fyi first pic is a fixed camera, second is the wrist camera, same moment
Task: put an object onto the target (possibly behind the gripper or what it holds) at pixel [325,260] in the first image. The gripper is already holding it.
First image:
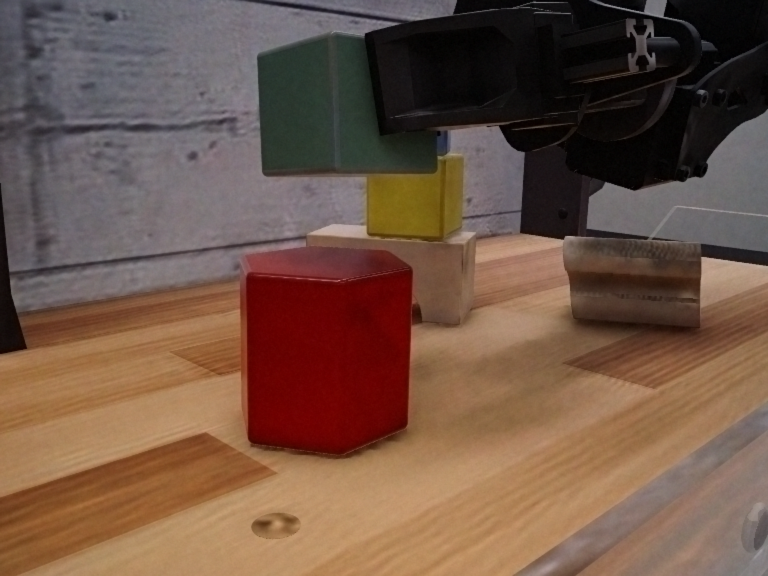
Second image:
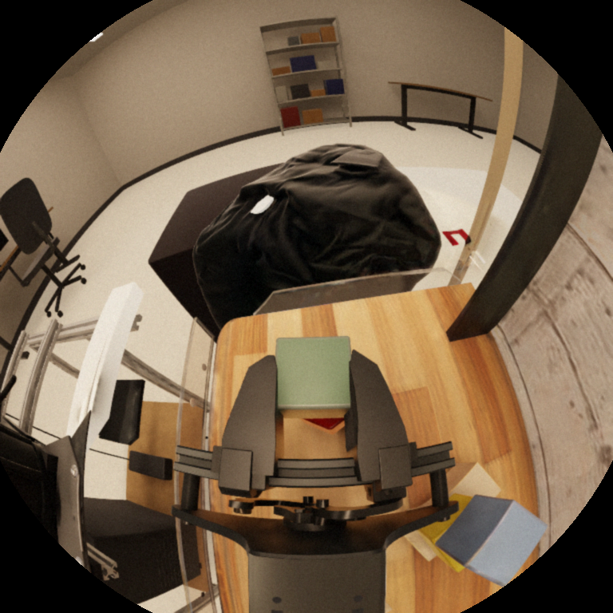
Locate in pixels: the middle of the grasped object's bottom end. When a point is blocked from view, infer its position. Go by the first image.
(348, 175)
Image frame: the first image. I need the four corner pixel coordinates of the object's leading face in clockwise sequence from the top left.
(260, 177), (335, 173), (440, 174), (359, 177)
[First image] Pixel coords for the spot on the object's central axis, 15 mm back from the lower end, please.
(347, 108)
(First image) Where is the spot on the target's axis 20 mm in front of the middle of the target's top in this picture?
(325, 174)
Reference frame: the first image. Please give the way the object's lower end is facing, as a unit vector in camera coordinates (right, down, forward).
[0.01, 0.99, 0.13]
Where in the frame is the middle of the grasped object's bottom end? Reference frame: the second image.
(314, 389)
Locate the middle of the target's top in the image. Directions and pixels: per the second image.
(325, 392)
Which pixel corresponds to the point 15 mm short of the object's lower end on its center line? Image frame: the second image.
(313, 380)
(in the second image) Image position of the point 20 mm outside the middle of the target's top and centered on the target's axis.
(322, 381)
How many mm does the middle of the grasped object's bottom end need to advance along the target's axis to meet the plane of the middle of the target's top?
20 mm
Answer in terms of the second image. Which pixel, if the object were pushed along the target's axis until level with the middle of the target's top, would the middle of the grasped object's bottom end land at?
(318, 399)
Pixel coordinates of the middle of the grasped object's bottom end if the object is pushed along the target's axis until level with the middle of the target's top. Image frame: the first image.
(348, 261)
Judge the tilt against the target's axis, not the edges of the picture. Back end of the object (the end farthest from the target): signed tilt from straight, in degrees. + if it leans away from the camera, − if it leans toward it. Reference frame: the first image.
6°
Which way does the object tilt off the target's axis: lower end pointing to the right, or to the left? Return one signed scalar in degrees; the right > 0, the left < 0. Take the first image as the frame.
+1
